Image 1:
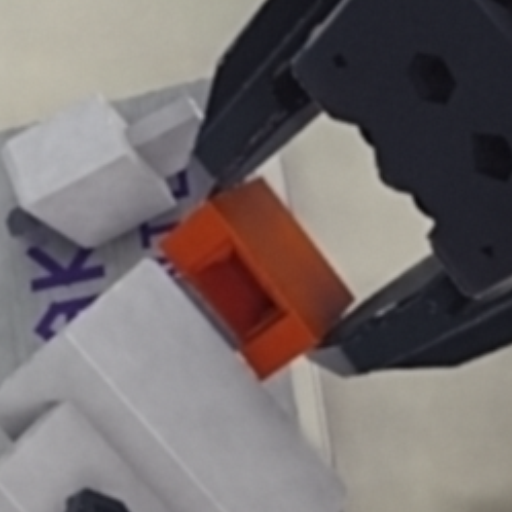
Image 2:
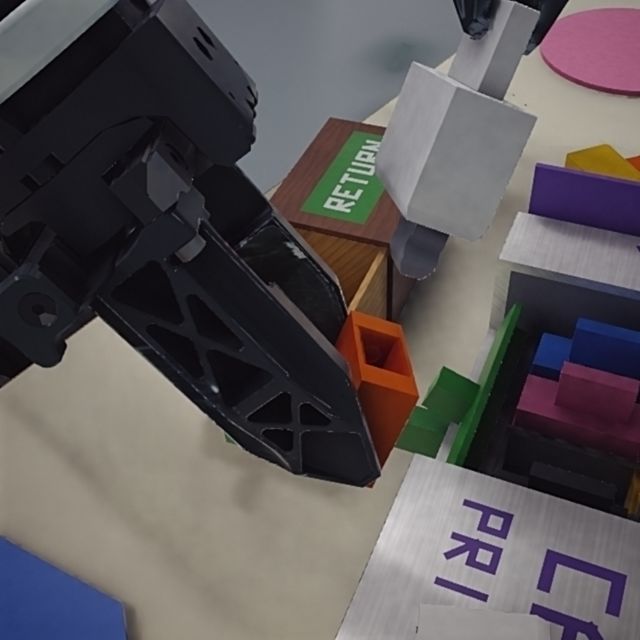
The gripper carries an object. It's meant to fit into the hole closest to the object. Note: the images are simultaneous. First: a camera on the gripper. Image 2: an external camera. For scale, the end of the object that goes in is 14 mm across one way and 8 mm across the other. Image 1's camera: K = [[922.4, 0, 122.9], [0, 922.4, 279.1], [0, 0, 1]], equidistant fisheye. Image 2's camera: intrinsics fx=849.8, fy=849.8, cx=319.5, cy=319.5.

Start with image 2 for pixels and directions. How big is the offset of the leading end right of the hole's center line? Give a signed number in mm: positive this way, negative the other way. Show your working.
Leading end at (405, 268), hole at (382, 351)
Gap along the axis ≈ 21.5 mm
Pushed straight in, it lands at (368, 346)
Its miss has a component of 14.9 px left
Scale that way ≈ 4.26 px/mm
Offset = 14.9 / 4.26 = 3.5 mm
Answer: -3.5
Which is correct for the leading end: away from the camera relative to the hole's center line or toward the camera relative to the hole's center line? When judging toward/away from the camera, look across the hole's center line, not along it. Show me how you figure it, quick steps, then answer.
Image 2: leading end at (405, 268), hole at (382, 351)
Image 1: leading end at (201, 318), hole at (235, 291)
Let g be the gap along the axis, d the offset away from image 2's camera, and s the offset to the right in image 2
s ≈ -3.5 mm
In image 2 it looks 18.8 mm out along the axis: 0.9 g + 0.43 d = 18.8
In image 1 it looks -0.1 mm across the axis (down is positive): 0.95 d - 0.33 s = -0.1
Solving: g = 21.5 mm, d = -1.3 mm
Answer: toward
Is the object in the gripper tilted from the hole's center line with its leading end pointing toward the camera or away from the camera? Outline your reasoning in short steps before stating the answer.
If it were straight, the object would be seen about 70° from end-on
It's seen about 76° from end-on
Its back end leans 76 - 70 = 6° away from the camera, so its leading end points toward the camera
Answer: toward
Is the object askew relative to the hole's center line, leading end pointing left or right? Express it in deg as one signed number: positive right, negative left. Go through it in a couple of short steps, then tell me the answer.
Leading end at (405, 268)
50 mm back along its center line: (498, 49)
If it were straight, that would be at (509, 55)
The difference has a component of 12.8 px left
At about 4.97 px/mm, that's 12.8 / 4.97 = 2.6 mm
Its back end leans asin(2.6 / 50) = 3° that way, so its leading end points right
Answer: 3
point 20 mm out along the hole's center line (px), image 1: (189, 327)
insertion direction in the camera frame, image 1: [0.47, -0.28, 0.84]
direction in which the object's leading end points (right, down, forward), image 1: [0.39, -0.36, 0.85]
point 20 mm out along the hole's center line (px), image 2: (418, 279)
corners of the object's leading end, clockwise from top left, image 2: (388, 255), (413, 264), (424, 282), (397, 274)
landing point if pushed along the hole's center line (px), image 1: (250, 280)
